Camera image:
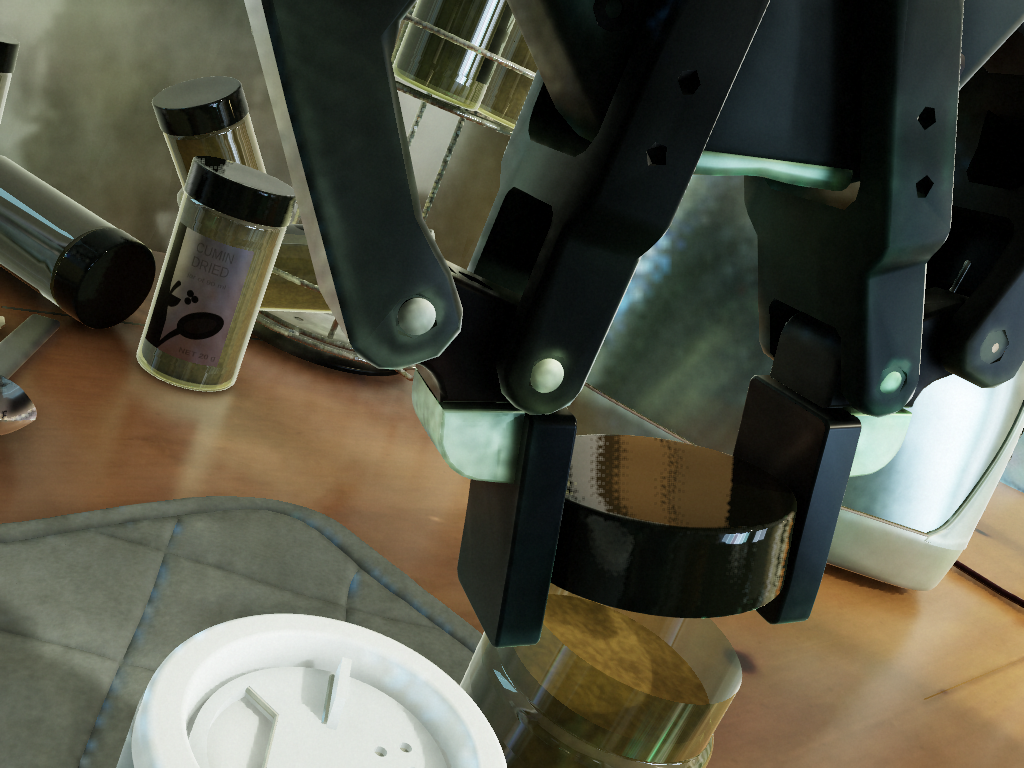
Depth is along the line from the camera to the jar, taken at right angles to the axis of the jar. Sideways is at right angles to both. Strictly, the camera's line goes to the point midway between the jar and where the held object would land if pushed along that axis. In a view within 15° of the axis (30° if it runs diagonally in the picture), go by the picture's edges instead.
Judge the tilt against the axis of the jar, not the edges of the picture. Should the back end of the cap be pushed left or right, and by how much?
Right, 17°

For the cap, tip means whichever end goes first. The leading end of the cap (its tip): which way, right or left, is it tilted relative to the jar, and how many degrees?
Right, 17°

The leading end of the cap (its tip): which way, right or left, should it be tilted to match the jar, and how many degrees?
Left, 17°

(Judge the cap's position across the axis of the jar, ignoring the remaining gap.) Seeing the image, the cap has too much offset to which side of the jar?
The left

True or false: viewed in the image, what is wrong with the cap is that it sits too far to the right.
False

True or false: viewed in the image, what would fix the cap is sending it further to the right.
True
